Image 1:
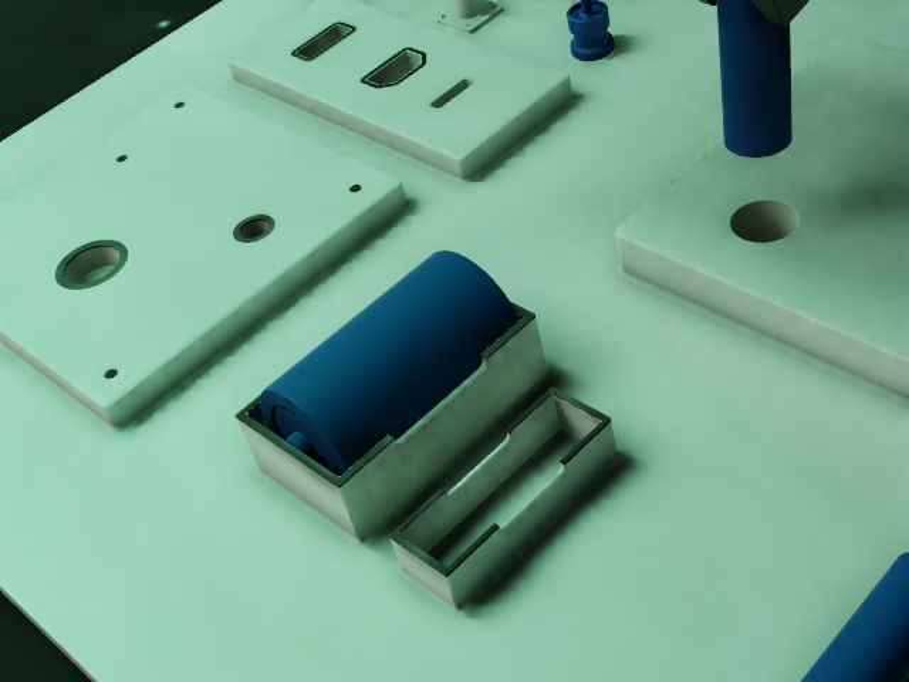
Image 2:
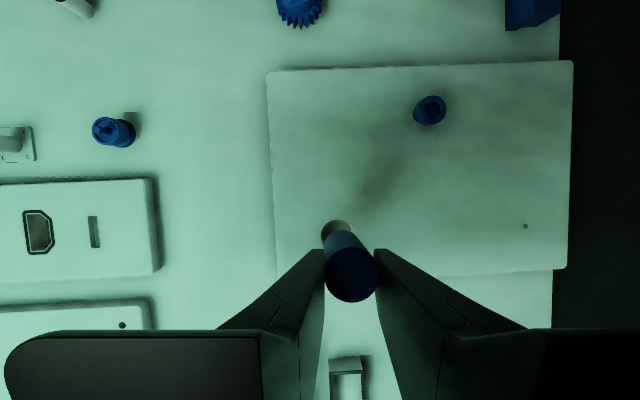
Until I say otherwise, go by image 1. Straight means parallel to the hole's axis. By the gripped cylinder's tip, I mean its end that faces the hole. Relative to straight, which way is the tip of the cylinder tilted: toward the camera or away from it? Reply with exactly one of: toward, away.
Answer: toward
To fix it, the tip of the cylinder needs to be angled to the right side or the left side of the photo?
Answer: It needs to be angled to the right side.
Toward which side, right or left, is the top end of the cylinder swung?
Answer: right
